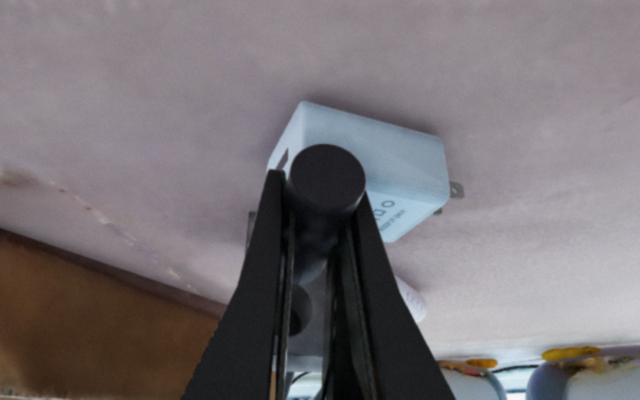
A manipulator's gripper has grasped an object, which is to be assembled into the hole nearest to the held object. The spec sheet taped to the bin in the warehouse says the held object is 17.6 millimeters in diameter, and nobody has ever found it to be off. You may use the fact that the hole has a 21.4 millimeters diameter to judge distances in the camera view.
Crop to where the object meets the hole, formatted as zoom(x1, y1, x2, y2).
zoom(170, 130, 400, 360)
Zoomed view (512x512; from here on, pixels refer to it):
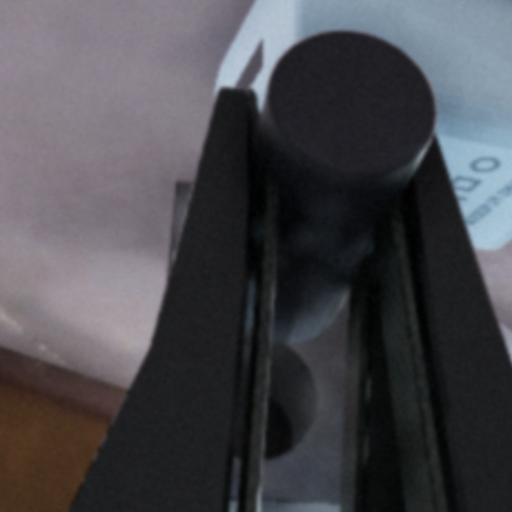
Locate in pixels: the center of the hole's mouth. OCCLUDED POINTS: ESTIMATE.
(255,396)
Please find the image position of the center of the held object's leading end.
(282,286)
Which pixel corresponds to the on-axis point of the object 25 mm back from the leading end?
(311,210)
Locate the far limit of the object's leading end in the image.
(302,235)
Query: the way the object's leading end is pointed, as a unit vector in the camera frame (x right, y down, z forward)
[-0.19, 0.49, 0.85]
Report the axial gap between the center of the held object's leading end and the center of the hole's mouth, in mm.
35
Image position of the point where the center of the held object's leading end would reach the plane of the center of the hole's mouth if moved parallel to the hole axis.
(256,359)
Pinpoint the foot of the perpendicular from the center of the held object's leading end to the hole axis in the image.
(282,330)
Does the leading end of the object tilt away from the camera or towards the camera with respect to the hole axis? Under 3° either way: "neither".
neither
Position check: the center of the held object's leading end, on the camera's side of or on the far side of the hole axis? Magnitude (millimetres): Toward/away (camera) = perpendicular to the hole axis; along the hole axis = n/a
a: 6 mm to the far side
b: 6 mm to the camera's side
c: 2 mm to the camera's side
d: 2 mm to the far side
a
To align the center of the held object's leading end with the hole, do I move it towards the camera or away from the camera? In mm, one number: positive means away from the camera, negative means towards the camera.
-6
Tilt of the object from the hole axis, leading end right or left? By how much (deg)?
0°
